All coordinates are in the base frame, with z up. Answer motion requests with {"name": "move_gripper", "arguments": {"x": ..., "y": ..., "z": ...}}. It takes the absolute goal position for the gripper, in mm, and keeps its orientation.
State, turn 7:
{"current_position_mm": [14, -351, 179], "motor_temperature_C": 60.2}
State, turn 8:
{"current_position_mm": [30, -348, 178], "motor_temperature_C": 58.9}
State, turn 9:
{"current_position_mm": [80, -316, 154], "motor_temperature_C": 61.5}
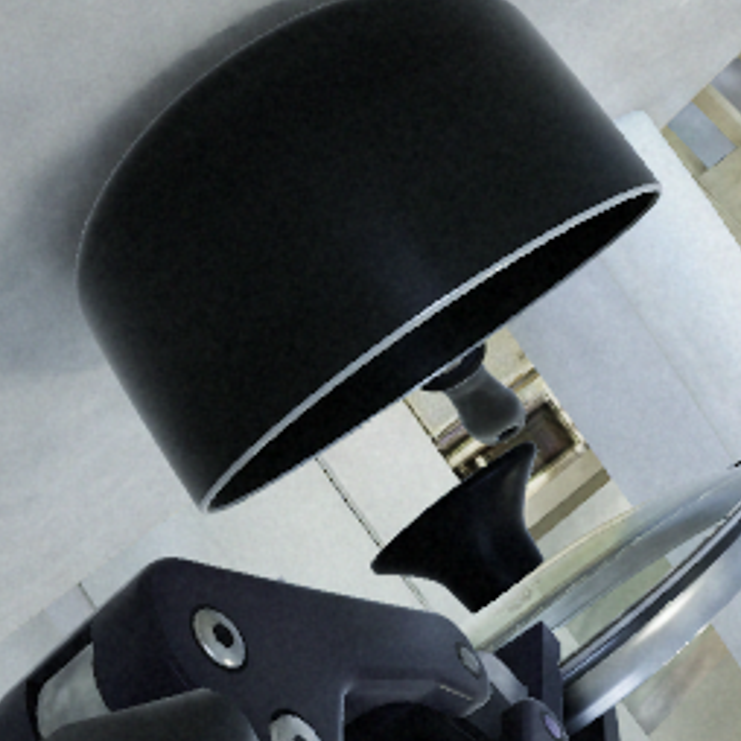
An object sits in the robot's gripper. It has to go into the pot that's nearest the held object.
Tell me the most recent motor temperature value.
61.5 C

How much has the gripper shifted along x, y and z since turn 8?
[50, 32, -24]
